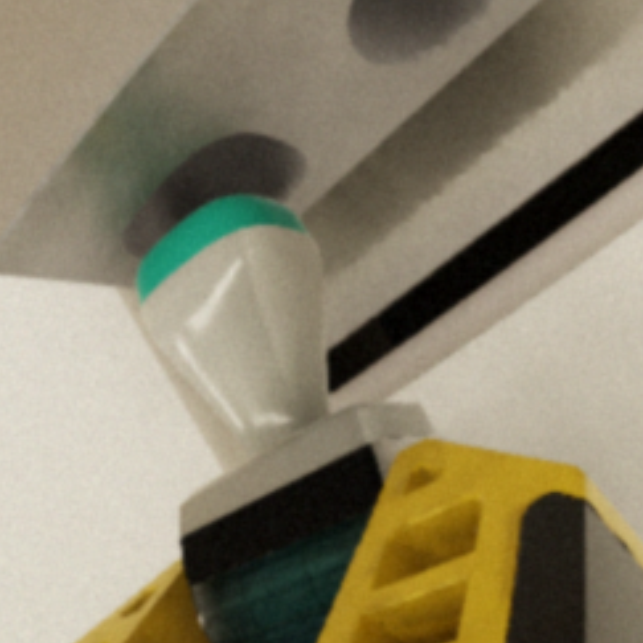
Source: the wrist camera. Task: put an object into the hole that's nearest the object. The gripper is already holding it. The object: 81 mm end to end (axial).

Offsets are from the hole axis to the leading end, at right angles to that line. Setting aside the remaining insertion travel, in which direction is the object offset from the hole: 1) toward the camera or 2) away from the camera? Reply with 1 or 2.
2
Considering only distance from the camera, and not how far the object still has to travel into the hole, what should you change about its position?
Move it closer to the camera
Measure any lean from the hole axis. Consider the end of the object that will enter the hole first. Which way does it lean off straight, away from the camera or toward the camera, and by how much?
Toward the camera, 2.3°
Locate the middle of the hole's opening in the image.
(216, 204)
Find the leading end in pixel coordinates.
(209, 232)
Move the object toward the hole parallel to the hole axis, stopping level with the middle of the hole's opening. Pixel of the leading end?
(202, 219)
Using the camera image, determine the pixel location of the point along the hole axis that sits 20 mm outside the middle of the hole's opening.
(271, 306)
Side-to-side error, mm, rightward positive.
-3.1 mm
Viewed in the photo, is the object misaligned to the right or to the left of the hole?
Left
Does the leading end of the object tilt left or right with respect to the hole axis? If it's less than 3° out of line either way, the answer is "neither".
right
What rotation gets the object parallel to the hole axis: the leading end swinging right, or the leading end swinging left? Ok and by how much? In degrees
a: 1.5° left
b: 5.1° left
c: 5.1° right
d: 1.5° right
b
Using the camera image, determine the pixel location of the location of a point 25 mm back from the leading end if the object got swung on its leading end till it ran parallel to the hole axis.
(277, 363)
